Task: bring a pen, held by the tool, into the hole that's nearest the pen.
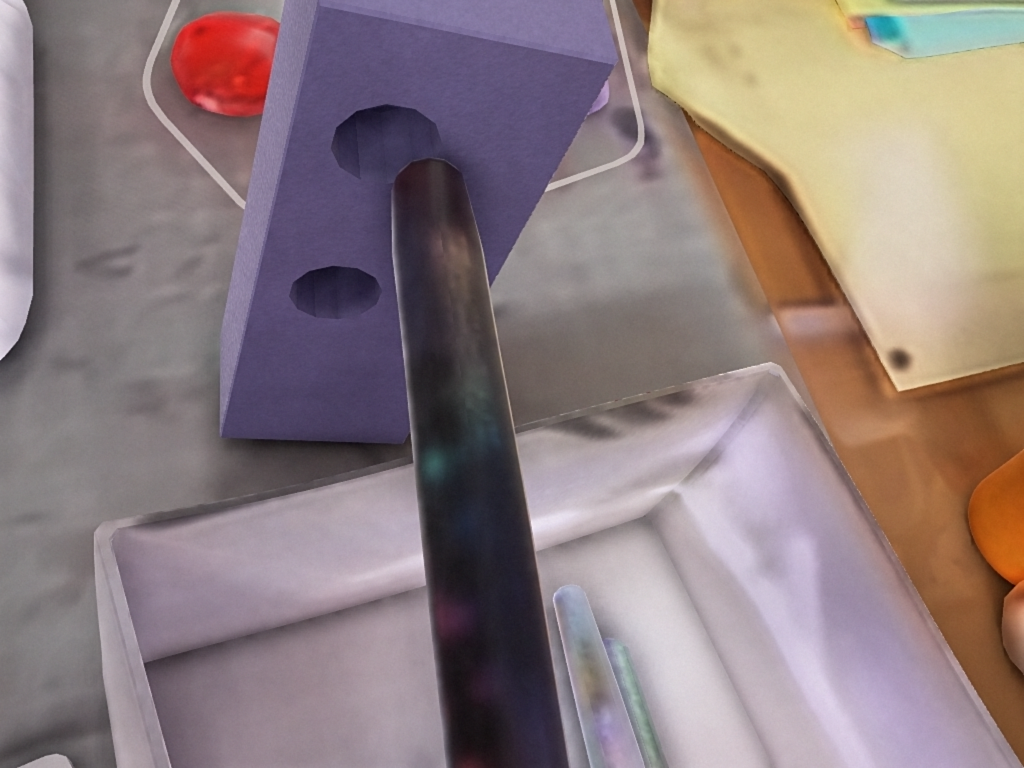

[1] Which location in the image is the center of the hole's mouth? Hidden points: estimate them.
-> [386, 145]

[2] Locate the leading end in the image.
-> [427, 173]

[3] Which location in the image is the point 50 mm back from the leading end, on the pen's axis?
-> [475, 526]

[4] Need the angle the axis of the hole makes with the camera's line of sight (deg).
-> 46.3 degrees

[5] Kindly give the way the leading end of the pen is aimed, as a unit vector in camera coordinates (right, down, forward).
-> [-0.15, -0.86, 0.49]

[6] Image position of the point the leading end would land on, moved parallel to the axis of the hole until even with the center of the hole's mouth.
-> [426, 166]

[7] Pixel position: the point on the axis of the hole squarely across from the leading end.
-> [387, 152]

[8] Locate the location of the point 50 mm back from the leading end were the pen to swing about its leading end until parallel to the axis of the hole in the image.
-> [472, 528]

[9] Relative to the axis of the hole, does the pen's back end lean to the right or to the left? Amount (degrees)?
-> right, 0.3 degrees

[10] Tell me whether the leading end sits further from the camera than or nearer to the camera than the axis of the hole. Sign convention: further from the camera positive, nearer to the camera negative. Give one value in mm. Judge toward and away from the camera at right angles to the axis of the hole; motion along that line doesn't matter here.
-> 4
